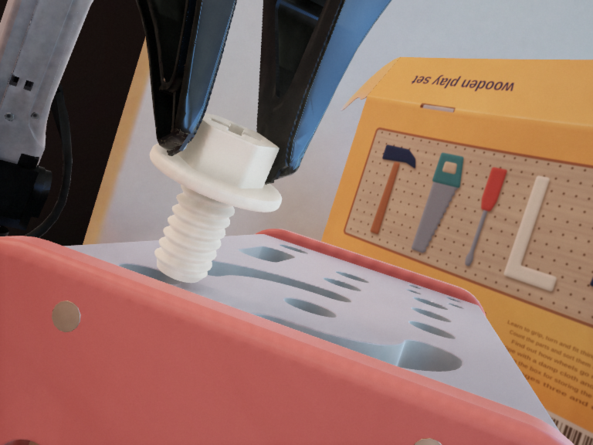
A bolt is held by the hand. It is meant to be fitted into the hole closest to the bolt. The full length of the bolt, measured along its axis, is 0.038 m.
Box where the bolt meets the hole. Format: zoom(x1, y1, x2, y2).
zoom(50, 70, 330, 350)
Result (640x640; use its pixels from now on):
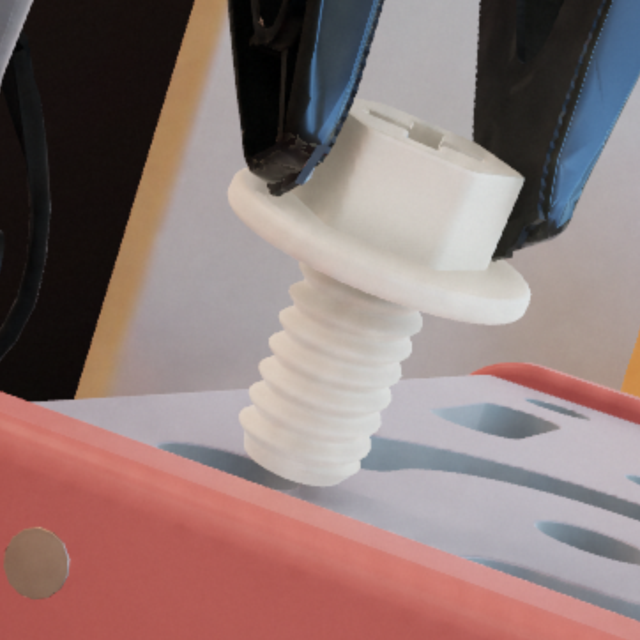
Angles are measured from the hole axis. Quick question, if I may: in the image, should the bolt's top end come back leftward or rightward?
It should come back 4° leftward.
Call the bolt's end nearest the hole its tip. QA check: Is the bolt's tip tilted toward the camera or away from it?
The tip is tilted 11° away from the camera.
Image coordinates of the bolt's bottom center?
[296, 459]
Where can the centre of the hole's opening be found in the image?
[228, 465]
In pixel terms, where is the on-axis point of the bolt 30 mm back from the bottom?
[399, 209]
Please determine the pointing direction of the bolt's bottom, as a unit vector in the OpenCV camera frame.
[-0.40, 0.89, 0.24]
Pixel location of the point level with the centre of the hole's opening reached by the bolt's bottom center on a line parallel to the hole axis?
[289, 482]
